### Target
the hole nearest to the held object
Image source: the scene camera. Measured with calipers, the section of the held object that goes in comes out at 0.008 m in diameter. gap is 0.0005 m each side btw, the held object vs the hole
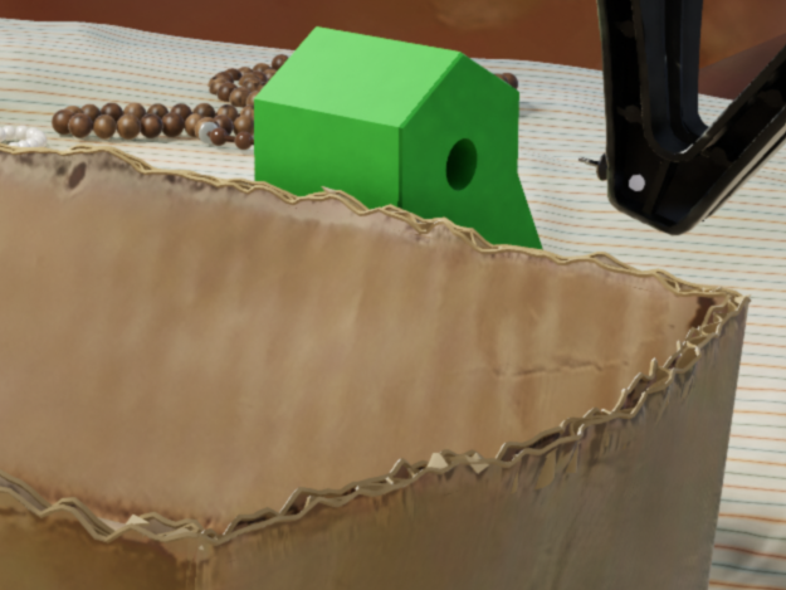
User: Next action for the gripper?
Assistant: Swing the held object's tail end 4 degrees up in the image, pivoting on its leading end. Move the held object 5 mm down in the image and 6 mm away from the camera. Then guide it straight in.
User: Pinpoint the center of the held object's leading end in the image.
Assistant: (578, 158)
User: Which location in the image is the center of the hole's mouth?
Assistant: (461, 164)
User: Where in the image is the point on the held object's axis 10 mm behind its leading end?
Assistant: (629, 173)
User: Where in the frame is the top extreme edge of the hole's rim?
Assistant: (466, 138)
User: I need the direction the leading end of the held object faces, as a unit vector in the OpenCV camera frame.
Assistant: [-0.77, -0.26, 0.58]
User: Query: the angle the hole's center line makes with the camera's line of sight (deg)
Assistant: 55
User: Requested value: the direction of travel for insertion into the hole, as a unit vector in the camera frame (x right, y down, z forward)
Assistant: [-0.78, -0.19, 0.60]
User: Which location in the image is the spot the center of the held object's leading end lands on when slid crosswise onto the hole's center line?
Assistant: (592, 191)
